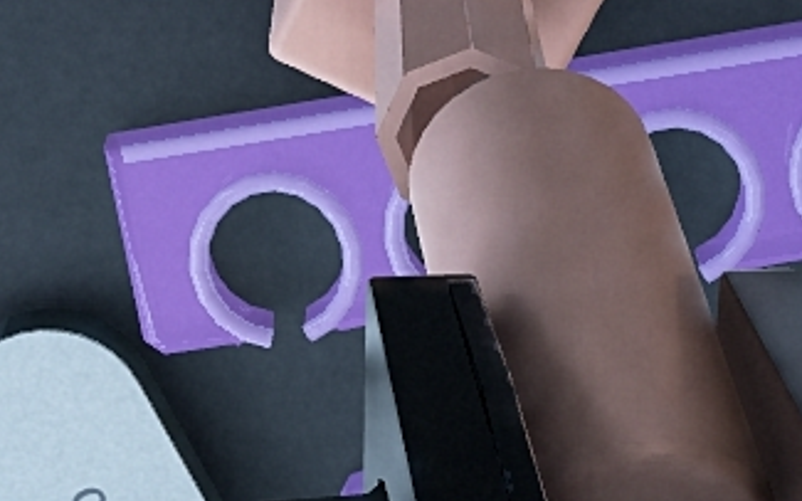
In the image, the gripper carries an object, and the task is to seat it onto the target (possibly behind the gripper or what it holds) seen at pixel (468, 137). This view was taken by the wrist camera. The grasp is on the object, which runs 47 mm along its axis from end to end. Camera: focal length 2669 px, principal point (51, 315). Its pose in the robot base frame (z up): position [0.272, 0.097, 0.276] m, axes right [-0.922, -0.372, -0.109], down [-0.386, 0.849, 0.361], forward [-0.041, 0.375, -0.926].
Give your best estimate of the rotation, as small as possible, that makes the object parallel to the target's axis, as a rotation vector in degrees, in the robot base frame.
[8, 9, 0]
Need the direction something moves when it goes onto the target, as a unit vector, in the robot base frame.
[0.00, 0.00, -1.00]
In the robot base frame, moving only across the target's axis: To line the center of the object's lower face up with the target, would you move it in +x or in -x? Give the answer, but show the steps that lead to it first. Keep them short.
Move right ≈ -4.1 mm, along [-0.83, -0.55, 0.00]
Move away from the camera ≈ -2.6 mm, along [-0.55, 0.83, 0.00]
x: -4.1 × -0.83 + -2.6 × -0.55 = 4.8 mm
So: +x
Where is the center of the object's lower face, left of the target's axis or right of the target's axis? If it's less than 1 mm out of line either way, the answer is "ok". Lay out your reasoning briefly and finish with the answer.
Leading end at (530, 176), target at (468, 137)
Gap along the axis ≈ 3.7 mm
Pushed straight on, it lands at (527, 160)
Its miss has a component of 55.7 px right
Scale that way ≈ 13.49 px/mm
Offset = 55.7 / 13.49 = 4.1 mm
So: right
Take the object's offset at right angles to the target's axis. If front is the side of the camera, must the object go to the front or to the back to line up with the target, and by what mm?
To the front, 2.6 mm.
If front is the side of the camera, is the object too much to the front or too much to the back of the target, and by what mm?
Too much to the back, 2.6 mm.
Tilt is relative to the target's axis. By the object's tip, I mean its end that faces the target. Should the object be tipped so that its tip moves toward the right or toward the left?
Its tip should move toward the right.
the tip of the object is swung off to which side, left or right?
left
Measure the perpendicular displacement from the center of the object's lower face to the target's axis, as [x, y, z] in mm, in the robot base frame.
[4.9, 0.1, 0.0]
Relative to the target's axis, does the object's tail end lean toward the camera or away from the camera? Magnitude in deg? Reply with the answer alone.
12° away
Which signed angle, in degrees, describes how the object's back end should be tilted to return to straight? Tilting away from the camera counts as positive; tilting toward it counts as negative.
-12°
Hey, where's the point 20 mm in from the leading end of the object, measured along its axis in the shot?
(572, 320)
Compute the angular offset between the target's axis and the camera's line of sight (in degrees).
17
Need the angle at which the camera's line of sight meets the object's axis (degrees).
31
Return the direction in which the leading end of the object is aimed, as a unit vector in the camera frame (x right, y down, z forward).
[0.01, -0.53, 0.85]
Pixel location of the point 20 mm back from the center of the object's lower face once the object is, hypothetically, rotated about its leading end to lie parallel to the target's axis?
(547, 269)
